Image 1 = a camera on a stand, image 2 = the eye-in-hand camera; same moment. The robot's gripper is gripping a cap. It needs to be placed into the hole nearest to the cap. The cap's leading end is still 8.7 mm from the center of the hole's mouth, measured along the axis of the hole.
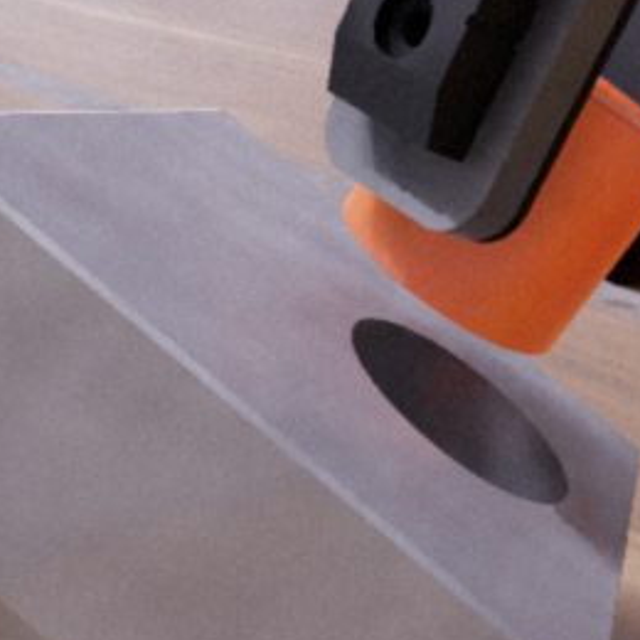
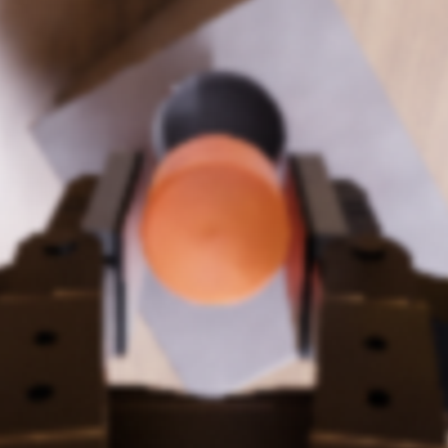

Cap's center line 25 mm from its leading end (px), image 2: [214, 236]
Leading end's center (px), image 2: [216, 201]

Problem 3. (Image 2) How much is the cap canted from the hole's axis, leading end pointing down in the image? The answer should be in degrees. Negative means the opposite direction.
-0.5

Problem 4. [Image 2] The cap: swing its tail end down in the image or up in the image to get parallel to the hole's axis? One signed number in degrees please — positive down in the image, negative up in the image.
-0.5
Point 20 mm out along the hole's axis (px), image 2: [212, 154]

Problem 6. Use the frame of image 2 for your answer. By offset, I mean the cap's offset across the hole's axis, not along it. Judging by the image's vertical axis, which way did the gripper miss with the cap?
Down

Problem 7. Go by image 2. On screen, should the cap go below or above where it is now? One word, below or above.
above
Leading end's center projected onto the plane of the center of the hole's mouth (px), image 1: [400, 335]
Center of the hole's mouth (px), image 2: [219, 137]
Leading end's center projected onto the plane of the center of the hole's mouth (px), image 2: [218, 191]
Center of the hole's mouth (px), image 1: [461, 406]

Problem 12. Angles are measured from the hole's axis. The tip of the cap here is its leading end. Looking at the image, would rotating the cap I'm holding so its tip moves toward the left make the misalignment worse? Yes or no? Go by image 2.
Yes
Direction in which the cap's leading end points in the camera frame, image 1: [-0.54, 0.76, 0.37]
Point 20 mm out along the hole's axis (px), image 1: [584, 259]
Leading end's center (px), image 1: [448, 274]

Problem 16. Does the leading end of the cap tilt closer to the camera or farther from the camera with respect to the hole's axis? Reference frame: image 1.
Farther

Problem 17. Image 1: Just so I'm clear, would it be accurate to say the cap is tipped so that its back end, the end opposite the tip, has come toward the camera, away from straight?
Yes
